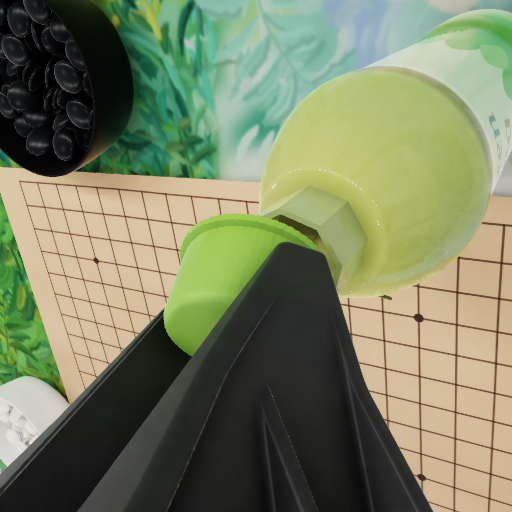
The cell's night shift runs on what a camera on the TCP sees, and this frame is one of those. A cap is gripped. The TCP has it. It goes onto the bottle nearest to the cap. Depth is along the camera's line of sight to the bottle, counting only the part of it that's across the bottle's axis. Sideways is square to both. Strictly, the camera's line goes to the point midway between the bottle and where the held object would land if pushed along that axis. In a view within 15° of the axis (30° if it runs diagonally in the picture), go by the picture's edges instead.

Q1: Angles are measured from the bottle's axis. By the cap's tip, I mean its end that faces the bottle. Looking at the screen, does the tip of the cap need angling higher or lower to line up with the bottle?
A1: Lower
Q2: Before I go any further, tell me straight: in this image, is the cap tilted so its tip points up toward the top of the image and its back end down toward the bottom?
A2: Yes
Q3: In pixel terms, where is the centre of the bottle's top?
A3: (289, 262)
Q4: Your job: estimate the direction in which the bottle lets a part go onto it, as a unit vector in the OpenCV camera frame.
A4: [0.51, -0.42, 0.75]
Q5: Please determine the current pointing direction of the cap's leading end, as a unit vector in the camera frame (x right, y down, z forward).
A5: [0.21, -0.76, 0.61]
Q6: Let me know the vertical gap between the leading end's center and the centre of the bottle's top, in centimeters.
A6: 1.0 cm
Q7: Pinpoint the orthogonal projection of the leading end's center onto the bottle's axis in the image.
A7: (268, 281)
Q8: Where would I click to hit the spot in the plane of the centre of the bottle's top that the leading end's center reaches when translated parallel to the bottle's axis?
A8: (276, 247)
